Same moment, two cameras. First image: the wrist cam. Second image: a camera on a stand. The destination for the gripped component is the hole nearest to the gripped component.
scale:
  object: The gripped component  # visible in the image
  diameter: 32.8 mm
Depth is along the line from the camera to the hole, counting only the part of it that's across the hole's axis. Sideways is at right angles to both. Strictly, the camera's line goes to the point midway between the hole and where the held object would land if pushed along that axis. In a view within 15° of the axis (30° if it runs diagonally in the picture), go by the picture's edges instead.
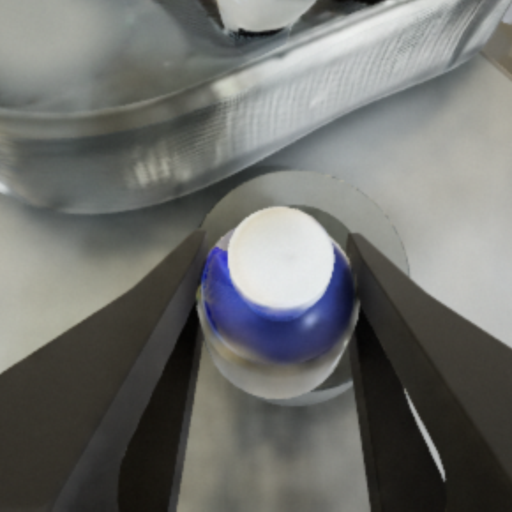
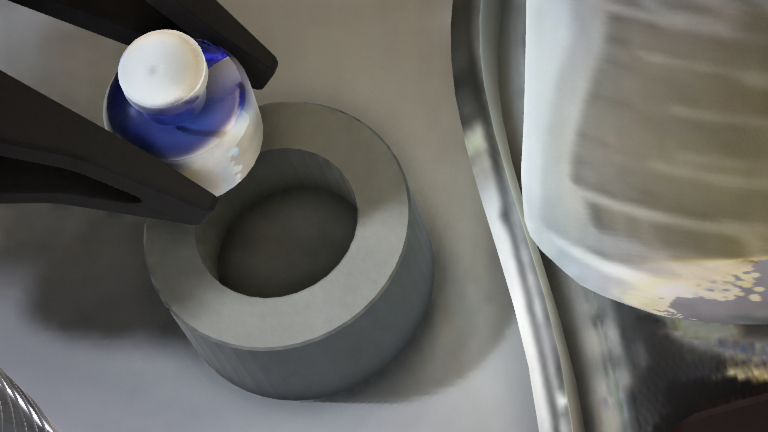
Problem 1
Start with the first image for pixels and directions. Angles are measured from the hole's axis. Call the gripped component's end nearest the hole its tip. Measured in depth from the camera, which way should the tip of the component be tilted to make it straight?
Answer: Away from the camera
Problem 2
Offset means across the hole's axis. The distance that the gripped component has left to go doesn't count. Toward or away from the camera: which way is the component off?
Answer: Toward the camera
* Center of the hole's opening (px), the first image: (298, 266)
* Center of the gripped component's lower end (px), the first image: (275, 318)
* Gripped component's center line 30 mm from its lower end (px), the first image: (282, 261)
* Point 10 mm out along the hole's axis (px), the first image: (301, 253)
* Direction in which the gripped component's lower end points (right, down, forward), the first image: [-0.05, 0.62, 0.78]
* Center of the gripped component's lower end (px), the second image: (190, 137)
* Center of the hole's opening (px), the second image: (275, 221)
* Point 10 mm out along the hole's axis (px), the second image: (265, 202)
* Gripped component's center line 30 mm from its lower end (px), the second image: (162, 76)
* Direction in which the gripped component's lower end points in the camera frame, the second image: [0.12, 0.39, 0.91]
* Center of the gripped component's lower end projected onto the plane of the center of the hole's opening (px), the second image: (213, 175)
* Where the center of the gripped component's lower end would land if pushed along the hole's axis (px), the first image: (273, 337)
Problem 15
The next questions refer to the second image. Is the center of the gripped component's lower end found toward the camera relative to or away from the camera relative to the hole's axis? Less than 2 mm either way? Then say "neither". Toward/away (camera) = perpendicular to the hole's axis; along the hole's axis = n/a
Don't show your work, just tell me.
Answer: Away
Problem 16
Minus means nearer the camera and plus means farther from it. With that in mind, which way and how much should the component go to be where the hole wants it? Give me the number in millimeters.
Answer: -18.4 mm
